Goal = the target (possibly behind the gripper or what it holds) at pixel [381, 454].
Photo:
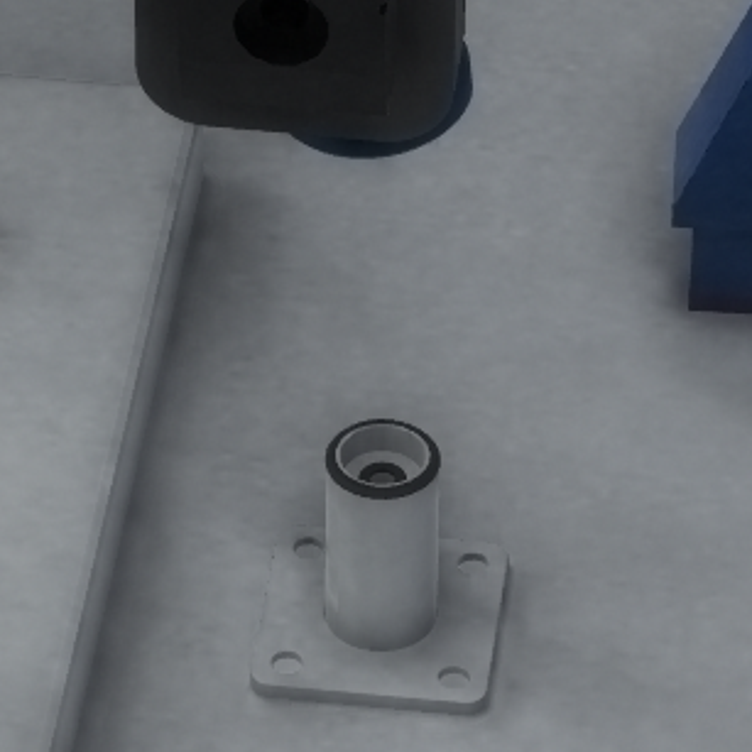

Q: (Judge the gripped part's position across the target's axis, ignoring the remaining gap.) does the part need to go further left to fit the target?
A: no
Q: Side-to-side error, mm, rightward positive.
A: -1.2 mm
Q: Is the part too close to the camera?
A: No.
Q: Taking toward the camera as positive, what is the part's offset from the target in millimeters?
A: -8.4 mm
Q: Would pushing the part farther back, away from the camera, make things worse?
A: Yes
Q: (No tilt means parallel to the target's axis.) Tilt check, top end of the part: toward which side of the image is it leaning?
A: Left
